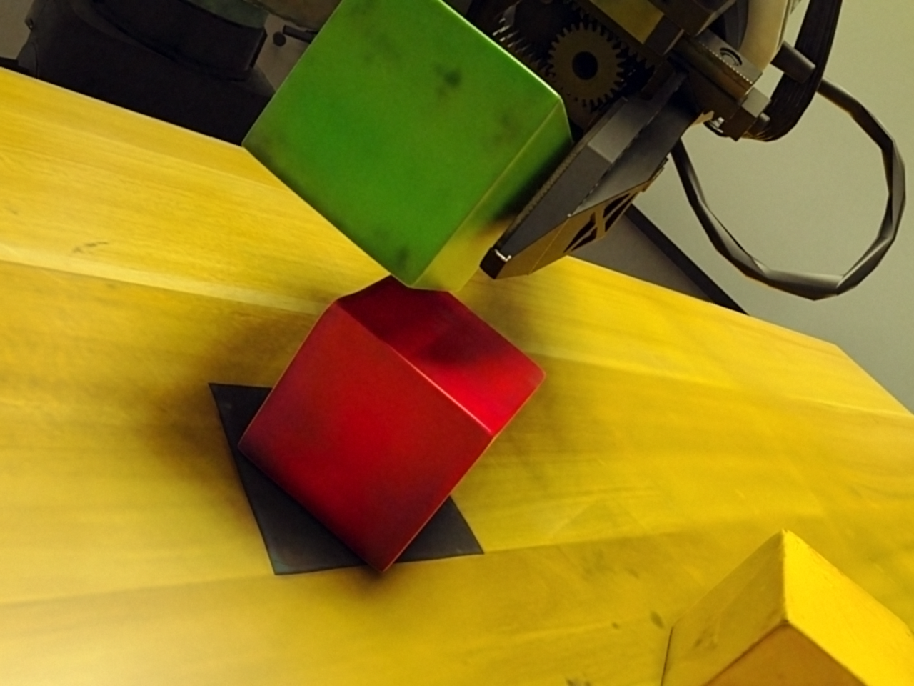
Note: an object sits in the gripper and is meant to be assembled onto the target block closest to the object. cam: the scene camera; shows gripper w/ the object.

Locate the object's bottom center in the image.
(359, 227)

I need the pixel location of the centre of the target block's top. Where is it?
(451, 337)

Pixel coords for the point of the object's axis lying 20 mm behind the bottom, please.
(423, 144)

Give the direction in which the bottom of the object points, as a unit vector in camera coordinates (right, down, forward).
[-0.62, 0.76, 0.17]

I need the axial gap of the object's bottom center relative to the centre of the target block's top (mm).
7.9

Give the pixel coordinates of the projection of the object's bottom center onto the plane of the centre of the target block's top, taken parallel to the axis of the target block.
(340, 259)

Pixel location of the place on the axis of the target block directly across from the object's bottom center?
(472, 308)

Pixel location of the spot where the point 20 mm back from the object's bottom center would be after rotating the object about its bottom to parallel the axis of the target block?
(413, 140)

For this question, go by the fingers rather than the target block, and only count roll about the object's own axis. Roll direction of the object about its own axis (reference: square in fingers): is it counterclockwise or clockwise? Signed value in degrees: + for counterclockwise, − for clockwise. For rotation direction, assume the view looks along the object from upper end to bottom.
-3

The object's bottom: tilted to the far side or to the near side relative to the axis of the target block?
Near side

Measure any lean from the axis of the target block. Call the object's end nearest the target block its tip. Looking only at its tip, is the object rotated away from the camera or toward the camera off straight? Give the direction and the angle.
Toward the camera, 15°

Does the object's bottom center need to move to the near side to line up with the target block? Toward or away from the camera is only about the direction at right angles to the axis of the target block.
Yes

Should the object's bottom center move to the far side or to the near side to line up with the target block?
Near side

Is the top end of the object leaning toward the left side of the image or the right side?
Right side

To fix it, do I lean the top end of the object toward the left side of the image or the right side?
Left side
